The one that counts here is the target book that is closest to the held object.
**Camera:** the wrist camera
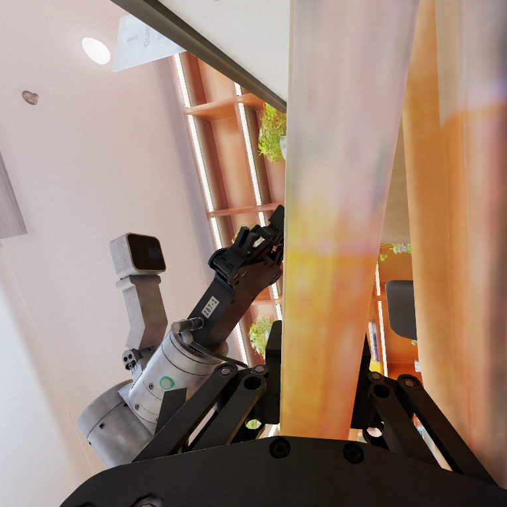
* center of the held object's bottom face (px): [340, 274]
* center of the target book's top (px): [423, 253]
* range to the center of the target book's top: 14.1 cm
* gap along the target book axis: 41 mm
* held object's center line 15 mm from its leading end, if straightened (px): [312, 276]
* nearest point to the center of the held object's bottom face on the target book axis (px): [338, 259]
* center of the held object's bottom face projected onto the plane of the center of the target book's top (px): [424, 269]
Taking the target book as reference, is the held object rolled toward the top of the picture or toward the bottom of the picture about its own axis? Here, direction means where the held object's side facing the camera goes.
down
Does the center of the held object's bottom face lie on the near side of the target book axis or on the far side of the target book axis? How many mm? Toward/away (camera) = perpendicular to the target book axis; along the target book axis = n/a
Hard to tell from this view: somewhere between 7 mm to the near side and 11 mm to the far side. I'd look again from closer, or from another side.
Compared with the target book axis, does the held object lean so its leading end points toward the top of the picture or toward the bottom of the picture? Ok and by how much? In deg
7.8 deg down
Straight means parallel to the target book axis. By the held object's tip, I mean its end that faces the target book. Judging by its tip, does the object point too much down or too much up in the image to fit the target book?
down
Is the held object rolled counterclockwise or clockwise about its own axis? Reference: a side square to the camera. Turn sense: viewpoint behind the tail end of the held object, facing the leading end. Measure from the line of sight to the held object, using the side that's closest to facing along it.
clockwise
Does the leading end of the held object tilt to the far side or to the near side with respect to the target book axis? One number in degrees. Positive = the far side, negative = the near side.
15.7
